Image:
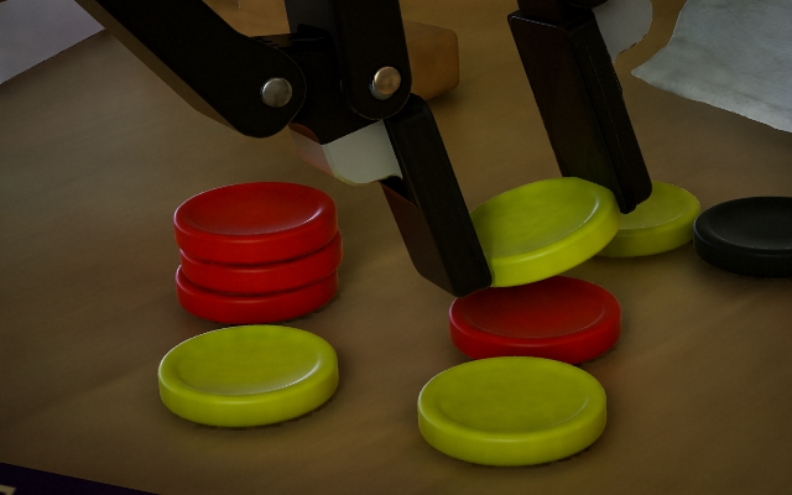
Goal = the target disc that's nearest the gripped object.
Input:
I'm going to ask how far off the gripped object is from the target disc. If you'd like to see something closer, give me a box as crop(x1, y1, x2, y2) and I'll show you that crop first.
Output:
crop(310, 100, 690, 480)
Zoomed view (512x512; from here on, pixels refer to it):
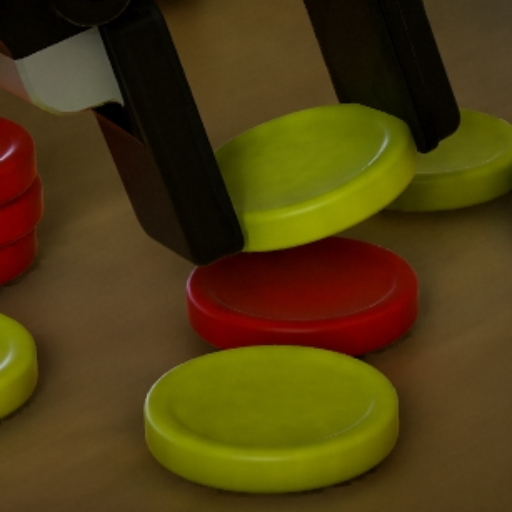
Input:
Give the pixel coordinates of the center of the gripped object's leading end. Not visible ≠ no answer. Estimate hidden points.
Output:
(306, 194)
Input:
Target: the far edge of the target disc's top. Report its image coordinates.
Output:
(301, 232)
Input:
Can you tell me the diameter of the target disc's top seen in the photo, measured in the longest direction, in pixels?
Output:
231
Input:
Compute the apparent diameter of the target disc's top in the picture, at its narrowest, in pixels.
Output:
93
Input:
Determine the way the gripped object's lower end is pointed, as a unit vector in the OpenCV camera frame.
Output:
[0.32, 0.86, 0.39]
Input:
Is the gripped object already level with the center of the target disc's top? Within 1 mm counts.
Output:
no
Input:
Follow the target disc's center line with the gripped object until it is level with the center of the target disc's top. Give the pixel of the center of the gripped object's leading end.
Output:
(308, 276)
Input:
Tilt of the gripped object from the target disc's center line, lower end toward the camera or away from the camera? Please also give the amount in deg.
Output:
3° away
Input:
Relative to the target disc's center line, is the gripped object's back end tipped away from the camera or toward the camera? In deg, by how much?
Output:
3° toward
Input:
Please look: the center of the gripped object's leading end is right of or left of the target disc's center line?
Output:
right
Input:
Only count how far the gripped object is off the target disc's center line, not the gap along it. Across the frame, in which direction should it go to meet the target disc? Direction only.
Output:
left
